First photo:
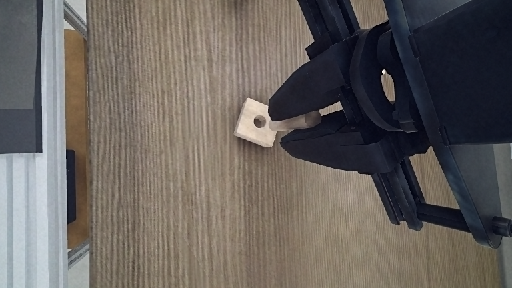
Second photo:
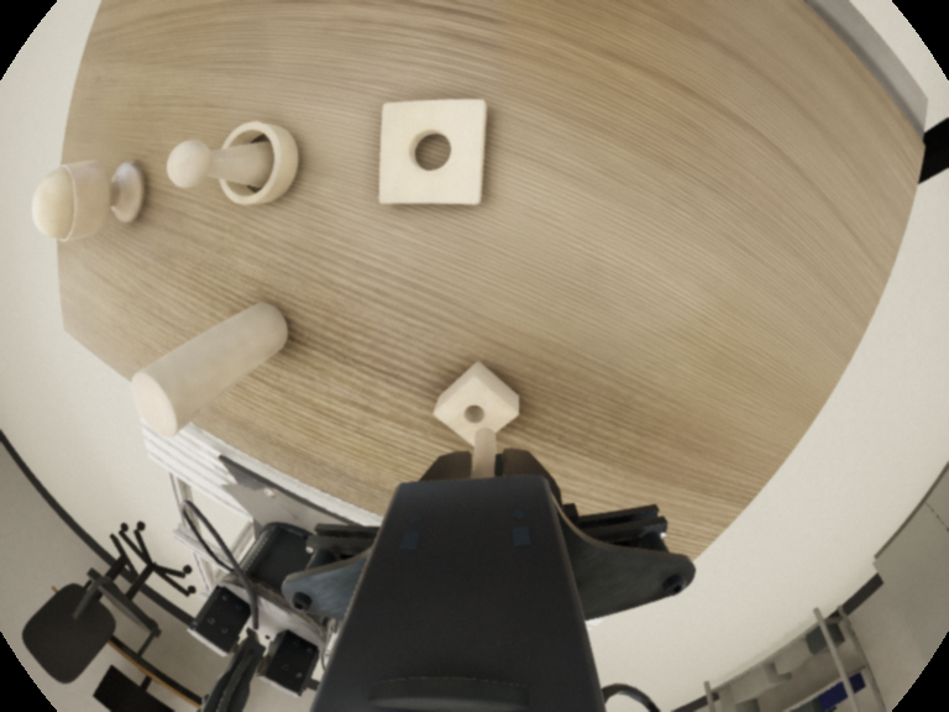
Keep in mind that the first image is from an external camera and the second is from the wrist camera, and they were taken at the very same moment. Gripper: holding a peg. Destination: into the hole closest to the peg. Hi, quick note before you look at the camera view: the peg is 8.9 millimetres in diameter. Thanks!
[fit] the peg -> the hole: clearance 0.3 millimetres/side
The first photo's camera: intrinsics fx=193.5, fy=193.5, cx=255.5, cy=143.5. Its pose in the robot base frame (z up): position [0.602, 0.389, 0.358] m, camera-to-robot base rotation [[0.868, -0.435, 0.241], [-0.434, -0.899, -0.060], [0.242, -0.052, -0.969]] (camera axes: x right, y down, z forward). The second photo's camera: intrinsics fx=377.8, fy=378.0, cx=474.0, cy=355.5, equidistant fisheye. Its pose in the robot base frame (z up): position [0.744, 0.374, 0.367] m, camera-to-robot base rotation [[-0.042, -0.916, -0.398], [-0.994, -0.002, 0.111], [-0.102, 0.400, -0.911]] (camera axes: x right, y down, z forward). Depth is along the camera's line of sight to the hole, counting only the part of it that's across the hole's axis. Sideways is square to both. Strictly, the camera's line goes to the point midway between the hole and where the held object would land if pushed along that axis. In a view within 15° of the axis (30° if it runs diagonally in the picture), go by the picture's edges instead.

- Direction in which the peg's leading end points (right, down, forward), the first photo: [-0.28, -0.03, 0.96]
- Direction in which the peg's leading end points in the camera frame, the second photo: [0.01, -0.40, 0.92]
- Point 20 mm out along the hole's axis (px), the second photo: [469, 439]
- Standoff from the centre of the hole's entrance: 19.2 mm
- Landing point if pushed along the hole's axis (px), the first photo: [265, 128]
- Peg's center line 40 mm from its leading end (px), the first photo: [305, 119]
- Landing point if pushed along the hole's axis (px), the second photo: [488, 411]
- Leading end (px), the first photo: [274, 124]
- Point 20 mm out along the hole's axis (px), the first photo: [268, 116]
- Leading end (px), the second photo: [485, 435]
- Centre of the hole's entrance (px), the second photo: [474, 414]
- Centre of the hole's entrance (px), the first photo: [260, 121]
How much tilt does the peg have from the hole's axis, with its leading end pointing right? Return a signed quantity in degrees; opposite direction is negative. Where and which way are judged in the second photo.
-5
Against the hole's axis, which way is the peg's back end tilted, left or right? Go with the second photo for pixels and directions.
Right
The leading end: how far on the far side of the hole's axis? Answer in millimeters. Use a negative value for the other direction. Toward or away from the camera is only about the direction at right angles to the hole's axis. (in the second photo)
-3.0
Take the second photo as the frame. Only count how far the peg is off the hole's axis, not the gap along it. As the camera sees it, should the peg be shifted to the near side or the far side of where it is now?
the far side
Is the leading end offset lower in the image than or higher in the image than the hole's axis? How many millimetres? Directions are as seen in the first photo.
Lower, 6.7 mm
